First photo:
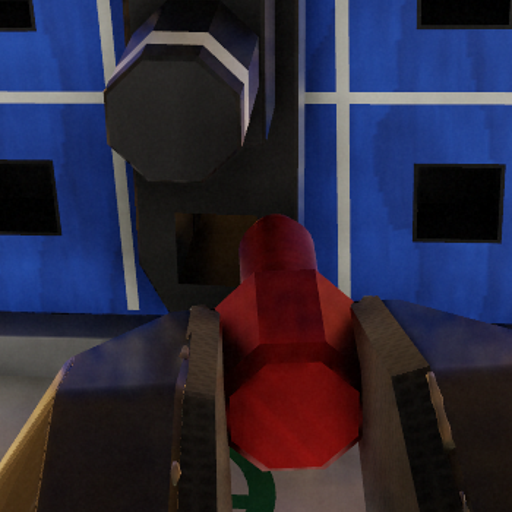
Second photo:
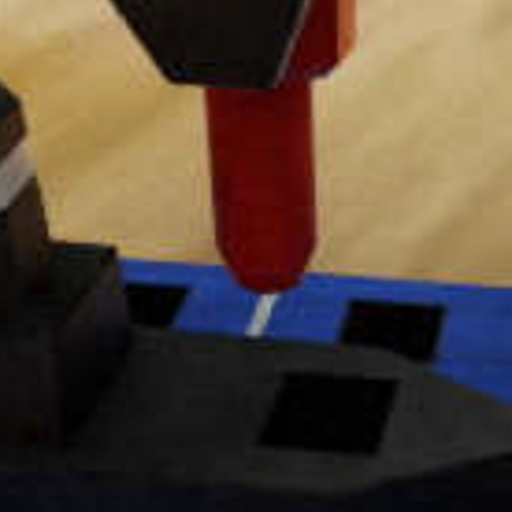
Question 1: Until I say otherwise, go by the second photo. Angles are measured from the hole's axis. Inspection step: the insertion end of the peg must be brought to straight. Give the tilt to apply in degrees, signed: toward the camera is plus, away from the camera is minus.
-8°
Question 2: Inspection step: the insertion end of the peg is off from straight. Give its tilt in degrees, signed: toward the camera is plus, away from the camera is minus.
8°
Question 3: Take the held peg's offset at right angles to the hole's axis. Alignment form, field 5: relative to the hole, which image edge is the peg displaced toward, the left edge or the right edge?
Left edge
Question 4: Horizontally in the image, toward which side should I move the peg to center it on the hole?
The right.
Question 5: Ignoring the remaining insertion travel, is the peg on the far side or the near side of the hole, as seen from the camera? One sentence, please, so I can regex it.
It is on the far side.
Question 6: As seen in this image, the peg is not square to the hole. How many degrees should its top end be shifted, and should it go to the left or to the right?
2 degrees, to the left
